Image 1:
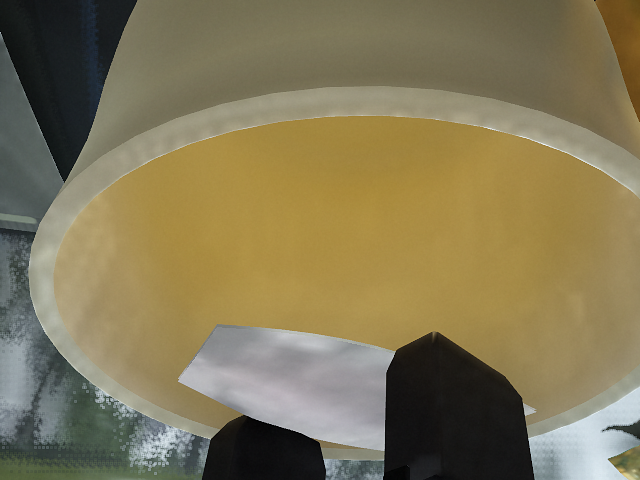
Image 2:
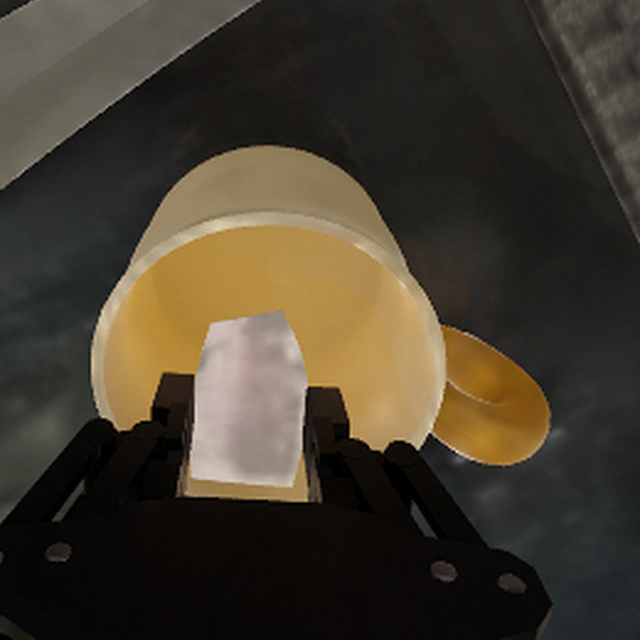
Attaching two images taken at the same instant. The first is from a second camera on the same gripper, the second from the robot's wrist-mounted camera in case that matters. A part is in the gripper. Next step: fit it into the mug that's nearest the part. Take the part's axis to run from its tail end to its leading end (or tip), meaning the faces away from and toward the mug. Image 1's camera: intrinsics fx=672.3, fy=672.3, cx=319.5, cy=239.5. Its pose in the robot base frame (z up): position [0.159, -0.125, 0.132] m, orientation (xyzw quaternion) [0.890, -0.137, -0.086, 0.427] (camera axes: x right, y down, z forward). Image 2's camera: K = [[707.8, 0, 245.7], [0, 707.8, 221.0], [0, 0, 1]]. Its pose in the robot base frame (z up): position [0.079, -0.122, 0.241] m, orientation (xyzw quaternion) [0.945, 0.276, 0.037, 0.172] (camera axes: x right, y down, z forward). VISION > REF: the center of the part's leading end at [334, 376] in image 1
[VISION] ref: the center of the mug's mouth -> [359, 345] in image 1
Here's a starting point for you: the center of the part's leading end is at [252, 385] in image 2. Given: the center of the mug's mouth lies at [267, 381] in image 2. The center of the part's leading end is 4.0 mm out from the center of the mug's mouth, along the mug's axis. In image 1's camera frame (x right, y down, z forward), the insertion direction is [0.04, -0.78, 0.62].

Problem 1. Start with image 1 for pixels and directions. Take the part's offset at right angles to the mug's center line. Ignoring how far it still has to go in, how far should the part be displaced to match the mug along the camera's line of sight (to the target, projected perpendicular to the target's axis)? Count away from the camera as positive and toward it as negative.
-1.9 mm
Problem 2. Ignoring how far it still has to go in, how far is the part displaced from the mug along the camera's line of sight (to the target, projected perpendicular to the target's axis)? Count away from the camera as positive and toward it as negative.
+1.9 mm
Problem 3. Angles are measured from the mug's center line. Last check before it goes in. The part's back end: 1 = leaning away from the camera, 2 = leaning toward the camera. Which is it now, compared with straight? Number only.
1
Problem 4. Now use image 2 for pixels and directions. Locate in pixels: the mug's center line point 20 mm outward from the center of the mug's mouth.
[267, 429]
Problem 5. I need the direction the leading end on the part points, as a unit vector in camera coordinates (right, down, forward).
[0.03, -0.48, 0.87]
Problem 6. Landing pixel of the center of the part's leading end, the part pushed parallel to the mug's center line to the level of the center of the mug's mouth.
[253, 376]
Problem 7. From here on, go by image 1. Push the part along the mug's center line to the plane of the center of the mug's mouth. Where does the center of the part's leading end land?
[334, 351]
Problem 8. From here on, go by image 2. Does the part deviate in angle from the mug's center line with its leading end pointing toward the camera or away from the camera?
Toward
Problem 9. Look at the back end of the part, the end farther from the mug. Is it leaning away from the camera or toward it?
Away
